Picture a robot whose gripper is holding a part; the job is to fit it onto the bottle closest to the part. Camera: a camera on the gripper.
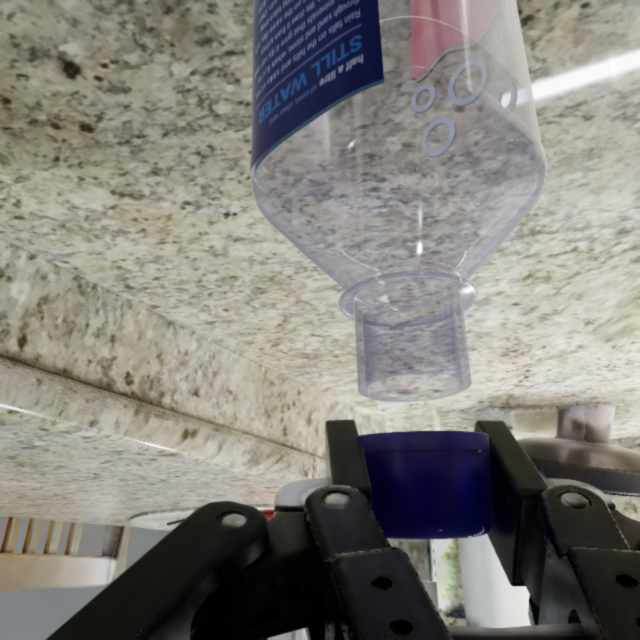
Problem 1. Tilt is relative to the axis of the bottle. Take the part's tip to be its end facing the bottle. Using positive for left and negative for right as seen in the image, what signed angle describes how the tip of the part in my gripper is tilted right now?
-2°
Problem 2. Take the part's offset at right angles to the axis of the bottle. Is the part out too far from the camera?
Yes
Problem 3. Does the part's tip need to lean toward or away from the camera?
It needs to lean away from the camera.
